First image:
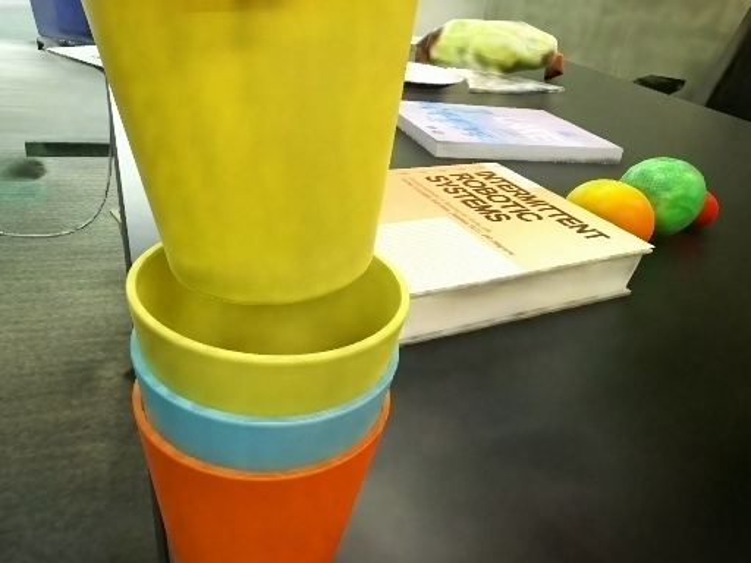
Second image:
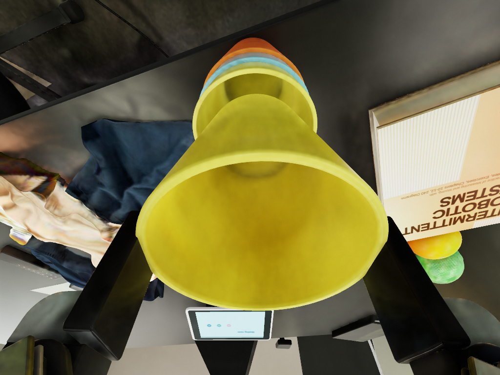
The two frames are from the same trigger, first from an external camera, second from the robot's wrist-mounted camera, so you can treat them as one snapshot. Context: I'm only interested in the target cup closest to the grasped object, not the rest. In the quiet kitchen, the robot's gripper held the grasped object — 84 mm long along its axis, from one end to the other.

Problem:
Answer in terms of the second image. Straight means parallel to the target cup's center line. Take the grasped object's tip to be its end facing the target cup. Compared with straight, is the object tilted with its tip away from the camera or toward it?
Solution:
It's tilted with its tip away from the camera.
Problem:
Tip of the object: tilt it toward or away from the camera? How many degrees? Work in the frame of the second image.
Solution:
Toward, 7°
